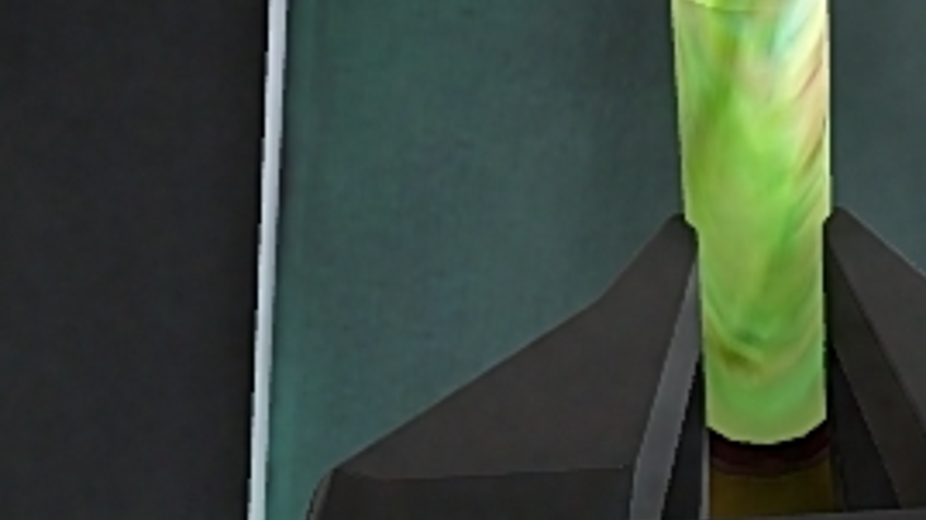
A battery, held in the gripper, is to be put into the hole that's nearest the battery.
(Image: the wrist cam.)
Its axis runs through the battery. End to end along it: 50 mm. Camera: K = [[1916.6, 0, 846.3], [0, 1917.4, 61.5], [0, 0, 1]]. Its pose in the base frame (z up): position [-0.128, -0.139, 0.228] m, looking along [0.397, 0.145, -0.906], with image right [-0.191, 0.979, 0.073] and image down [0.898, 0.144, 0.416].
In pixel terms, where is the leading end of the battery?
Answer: x=765, y=407
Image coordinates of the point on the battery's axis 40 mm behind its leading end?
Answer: x=752, y=63
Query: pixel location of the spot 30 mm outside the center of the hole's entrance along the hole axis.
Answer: x=749, y=163
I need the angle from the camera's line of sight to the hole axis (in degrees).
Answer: 54.7°
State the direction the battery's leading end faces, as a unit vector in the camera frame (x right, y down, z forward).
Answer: [0.01, 0.88, 0.48]
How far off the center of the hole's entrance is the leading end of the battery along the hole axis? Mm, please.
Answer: 1.9 mm
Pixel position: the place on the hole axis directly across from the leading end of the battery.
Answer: x=765, y=407
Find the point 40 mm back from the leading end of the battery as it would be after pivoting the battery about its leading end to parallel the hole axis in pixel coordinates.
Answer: x=740, y=50
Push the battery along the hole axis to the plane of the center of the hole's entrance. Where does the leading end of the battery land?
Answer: x=766, y=422
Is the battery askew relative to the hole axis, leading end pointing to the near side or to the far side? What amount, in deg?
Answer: far side, 4.1°
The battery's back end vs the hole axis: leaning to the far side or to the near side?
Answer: near side
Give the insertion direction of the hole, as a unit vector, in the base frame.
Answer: [0.97, 0.23, 0.00]
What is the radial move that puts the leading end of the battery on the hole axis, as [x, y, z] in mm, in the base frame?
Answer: [0.0, 0.0, 0.1]
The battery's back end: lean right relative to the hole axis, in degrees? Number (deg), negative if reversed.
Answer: 1.4
